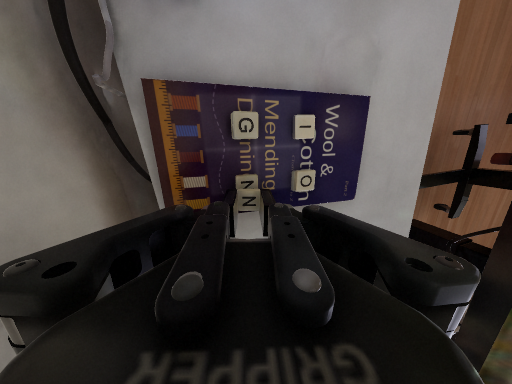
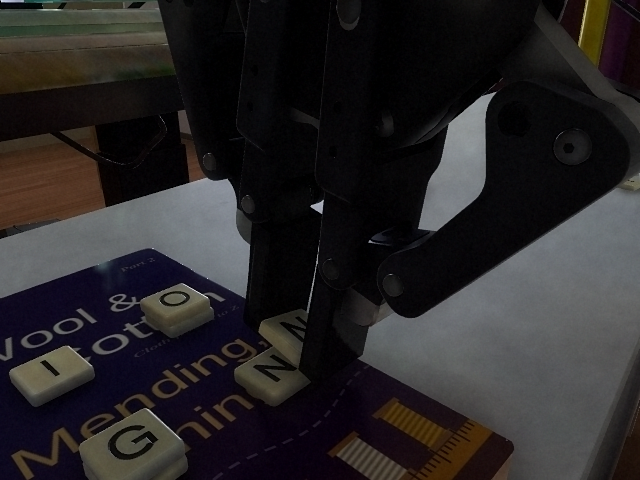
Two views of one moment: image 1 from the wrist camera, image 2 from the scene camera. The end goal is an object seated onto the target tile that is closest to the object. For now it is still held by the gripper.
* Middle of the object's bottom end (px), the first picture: (249, 198)
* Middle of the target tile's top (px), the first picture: (247, 186)
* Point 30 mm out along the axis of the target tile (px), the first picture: (256, 196)
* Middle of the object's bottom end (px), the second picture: (297, 340)
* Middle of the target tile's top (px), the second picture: (275, 367)
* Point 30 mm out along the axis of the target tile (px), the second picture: (270, 282)
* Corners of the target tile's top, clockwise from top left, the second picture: (231, 368), (276, 342), (318, 366), (273, 397)
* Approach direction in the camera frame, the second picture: [0.01, 0.92, 0.40]
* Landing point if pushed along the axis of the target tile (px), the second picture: (297, 353)
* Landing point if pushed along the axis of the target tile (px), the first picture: (247, 197)
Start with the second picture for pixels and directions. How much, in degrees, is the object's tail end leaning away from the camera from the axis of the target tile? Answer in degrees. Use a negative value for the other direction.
-2
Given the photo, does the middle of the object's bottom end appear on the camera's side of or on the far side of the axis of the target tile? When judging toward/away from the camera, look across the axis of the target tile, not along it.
Far side
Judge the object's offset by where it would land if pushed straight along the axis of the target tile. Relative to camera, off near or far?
Far
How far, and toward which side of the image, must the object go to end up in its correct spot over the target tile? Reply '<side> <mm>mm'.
left 7.3mm
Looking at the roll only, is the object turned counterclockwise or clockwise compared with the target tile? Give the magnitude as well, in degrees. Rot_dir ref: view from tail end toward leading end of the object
Clockwise, 1°
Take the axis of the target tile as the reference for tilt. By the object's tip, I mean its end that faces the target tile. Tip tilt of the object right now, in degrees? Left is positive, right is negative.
+16°
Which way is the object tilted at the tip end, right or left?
Left
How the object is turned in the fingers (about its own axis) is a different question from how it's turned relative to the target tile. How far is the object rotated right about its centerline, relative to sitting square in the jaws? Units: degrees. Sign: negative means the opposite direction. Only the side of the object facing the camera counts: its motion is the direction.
1
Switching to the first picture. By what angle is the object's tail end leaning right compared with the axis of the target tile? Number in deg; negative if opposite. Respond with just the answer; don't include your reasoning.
-12
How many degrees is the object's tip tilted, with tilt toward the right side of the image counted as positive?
12°
